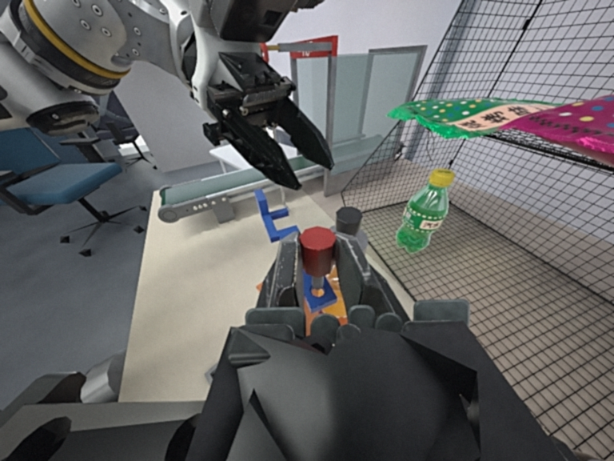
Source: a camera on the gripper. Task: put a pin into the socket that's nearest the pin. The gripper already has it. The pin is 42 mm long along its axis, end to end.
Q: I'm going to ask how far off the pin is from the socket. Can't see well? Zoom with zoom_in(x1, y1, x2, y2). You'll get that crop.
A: zoom_in(260, 210, 360, 310)
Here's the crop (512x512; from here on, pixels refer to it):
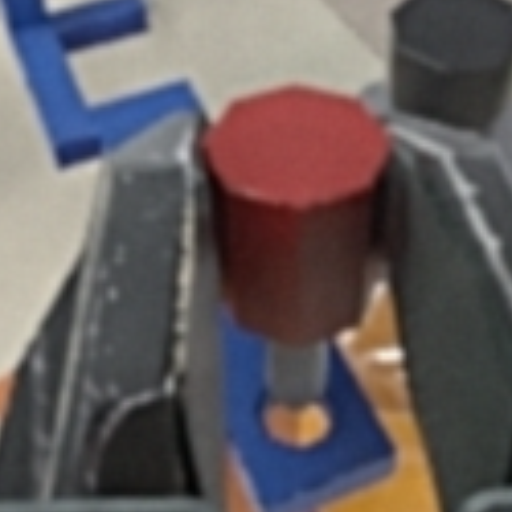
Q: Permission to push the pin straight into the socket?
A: Not yet. Swing the pin's top 5° towards the camera, pivoting on its bottom. Then push it straight in.
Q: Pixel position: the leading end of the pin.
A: (295, 399)
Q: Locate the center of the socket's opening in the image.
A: (297, 408)
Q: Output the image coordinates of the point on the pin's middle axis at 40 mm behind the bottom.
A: (297, 154)
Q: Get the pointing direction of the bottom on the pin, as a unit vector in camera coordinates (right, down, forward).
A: [0.03, 0.78, 0.62]
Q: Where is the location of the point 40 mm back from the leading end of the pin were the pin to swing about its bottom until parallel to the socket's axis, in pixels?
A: (297, 178)
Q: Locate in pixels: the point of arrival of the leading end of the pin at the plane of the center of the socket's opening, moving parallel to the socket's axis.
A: (295, 409)
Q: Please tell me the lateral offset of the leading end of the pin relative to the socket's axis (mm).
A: 0.2 mm
